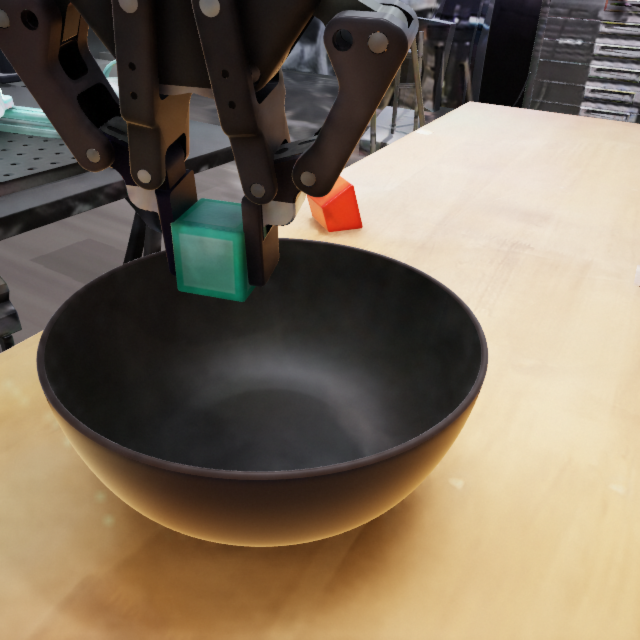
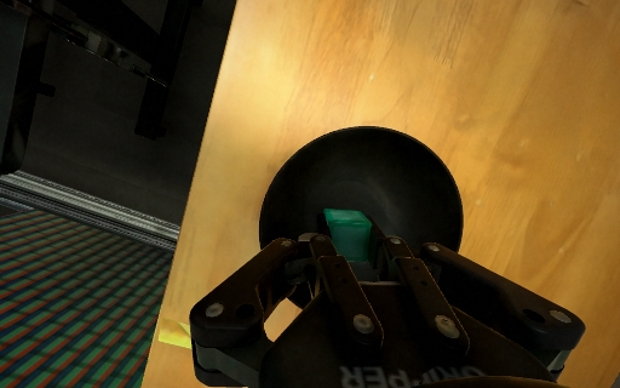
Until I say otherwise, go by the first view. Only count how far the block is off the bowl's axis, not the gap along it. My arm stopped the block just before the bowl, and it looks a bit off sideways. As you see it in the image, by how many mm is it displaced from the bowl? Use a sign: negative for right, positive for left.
+17.5 mm
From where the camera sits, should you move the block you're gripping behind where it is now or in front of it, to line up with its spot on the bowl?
In front
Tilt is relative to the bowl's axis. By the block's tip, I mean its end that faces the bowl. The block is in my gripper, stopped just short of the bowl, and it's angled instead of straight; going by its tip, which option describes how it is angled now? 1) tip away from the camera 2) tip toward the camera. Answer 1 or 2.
1
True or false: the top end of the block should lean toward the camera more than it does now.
False
